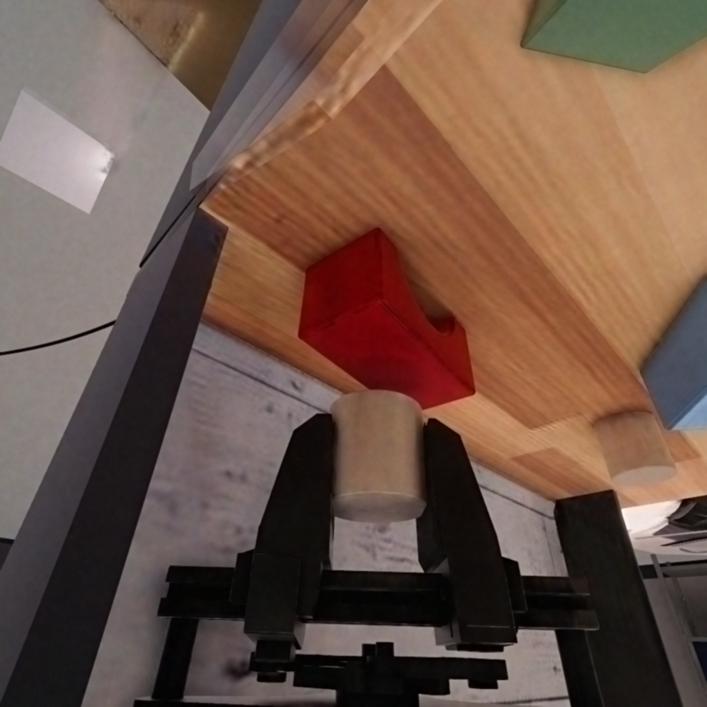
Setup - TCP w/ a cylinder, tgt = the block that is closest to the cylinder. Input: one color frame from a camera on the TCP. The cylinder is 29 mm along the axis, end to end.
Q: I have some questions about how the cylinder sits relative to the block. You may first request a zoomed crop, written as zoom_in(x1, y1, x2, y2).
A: zoom_in(150, 190, 580, 620)
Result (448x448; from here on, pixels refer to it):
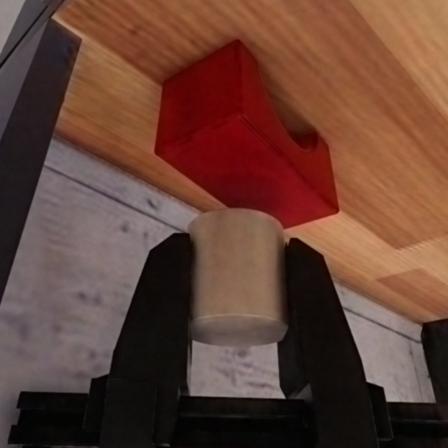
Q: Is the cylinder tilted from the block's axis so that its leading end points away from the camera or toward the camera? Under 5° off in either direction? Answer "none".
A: none
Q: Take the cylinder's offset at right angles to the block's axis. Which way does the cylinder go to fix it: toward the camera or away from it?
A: Toward the camera, 4 mm.
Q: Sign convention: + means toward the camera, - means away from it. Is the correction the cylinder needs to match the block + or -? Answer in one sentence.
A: The correction is +.
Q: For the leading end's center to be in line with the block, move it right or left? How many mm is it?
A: Right, 6 mm
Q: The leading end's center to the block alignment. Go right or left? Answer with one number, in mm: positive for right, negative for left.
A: 6
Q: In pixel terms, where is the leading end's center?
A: [234, 231]
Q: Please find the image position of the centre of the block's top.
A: [254, 187]
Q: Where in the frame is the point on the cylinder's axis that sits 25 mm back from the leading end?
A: [235, 316]
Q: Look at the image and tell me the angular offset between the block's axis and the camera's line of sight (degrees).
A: 57°
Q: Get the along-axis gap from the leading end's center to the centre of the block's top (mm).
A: 13 mm
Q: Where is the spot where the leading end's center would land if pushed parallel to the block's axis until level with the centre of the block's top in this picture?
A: [234, 194]
